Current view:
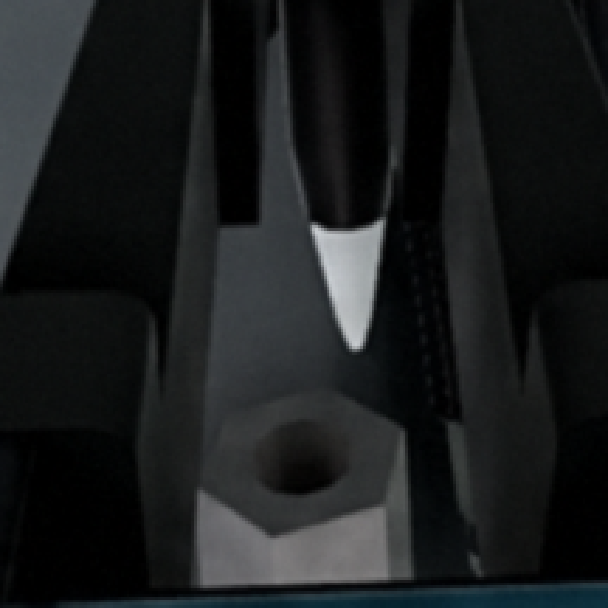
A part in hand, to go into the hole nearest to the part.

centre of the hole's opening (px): (302, 456)
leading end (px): (356, 345)
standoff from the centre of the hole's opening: 17 mm
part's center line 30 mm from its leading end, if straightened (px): (340, 68)
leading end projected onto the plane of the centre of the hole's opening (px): (364, 498)
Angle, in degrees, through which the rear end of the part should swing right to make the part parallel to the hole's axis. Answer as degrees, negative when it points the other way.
+0.5
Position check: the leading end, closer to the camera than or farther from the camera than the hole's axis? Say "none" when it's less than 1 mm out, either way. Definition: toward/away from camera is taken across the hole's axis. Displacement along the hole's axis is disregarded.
closer
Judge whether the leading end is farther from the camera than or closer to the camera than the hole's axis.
closer
